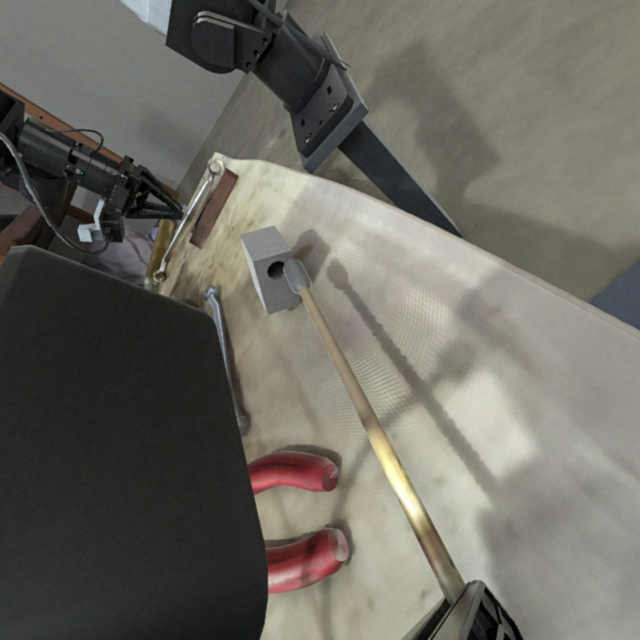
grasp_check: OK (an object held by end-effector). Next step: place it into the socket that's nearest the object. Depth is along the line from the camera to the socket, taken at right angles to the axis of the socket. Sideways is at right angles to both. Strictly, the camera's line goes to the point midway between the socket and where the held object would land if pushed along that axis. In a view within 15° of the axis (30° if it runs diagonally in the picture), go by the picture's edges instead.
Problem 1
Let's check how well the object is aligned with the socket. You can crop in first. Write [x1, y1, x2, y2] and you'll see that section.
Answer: [250, 210, 350, 310]
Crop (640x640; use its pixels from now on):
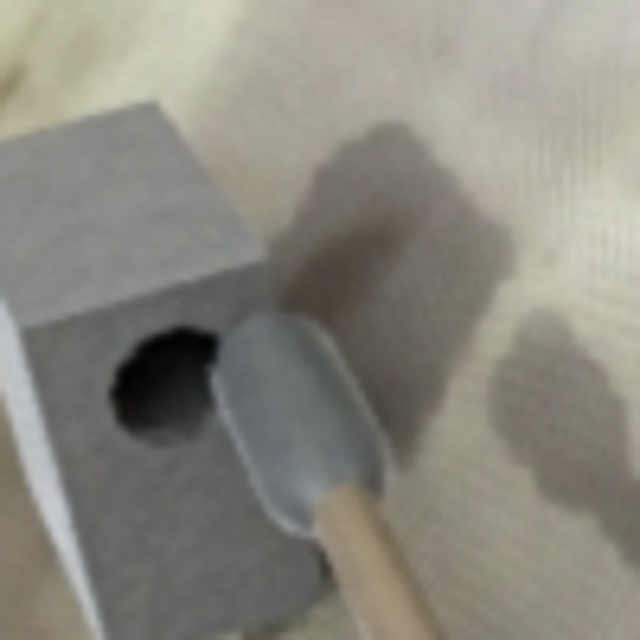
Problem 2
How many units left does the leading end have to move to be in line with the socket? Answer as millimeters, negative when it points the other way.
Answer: 10
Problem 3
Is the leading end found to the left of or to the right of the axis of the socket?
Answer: Right
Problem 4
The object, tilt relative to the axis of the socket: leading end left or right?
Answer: Right
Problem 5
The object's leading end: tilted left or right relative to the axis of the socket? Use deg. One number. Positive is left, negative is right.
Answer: -4
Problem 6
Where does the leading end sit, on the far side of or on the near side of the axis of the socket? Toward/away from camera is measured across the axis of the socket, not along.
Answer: Near side
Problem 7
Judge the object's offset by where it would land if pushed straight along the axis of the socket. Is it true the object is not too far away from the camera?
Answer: Yes
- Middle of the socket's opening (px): (176, 388)
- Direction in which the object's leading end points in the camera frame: [-0.32, -0.63, 0.70]
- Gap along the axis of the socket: 10 mm
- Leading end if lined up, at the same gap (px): (203, 434)
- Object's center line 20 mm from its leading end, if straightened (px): (335, 463)
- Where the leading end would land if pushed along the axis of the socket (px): (243, 324)
